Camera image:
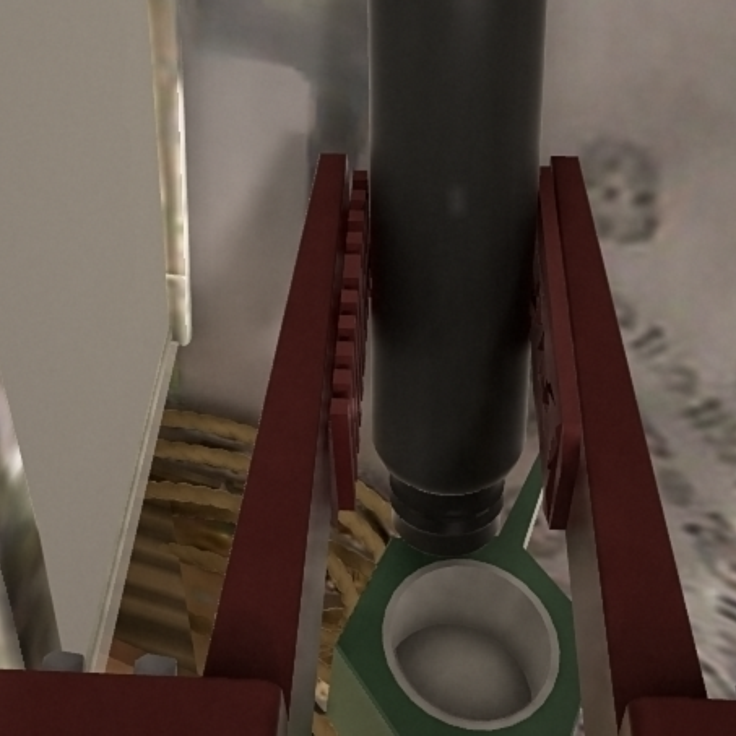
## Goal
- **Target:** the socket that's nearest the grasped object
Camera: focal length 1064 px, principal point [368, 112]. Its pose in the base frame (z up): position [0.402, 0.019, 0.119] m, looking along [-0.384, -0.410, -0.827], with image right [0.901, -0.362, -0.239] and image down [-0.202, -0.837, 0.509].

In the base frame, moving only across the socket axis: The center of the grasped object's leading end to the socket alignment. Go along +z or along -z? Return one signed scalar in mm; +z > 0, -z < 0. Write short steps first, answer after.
Move right ≈ 7.5 mm, along [0.89, -0.46, 0.02]
Move farther from the camera ≈ -12.5 mm, along [0.02, -0.01, -1.00]
z: 7.5 × 0.02 + -12.5 × -1.0 = 12.6 mm
Final answer: 12.6
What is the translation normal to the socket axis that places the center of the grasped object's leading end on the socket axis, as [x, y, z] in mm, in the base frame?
[6.4, -3.3, 12.7]
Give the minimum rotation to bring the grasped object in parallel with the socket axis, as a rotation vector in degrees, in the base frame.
[11, -5, -9]
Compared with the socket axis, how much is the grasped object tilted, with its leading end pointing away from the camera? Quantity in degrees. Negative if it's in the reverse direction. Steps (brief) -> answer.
Leading end at [445, 521]
50 mm back along its center line: [450, 228]
If it were straight, that would be at [494, 278]
The difference has a component of 47.8 px farther from the camera
At about 4.74 px/mm, that's 47.8 / 4.74 = 10.1 mm
Its back end leans asin(10.1 / 50) = 12° that way, so its leading end points closer to the camera
Final answer: -12
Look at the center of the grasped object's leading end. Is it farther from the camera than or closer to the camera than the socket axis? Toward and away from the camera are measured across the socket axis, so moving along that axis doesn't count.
farther
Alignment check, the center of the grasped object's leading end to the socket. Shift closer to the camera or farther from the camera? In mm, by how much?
closer, 12.5 mm
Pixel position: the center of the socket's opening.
[470, 638]
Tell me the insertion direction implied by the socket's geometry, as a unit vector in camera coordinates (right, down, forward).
[-0.09, 0.84, 0.54]
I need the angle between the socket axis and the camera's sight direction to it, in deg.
32°
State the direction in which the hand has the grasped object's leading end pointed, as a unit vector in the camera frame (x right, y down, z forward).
[0.01, 0.94, 0.33]
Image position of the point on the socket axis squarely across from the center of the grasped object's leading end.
[478, 606]
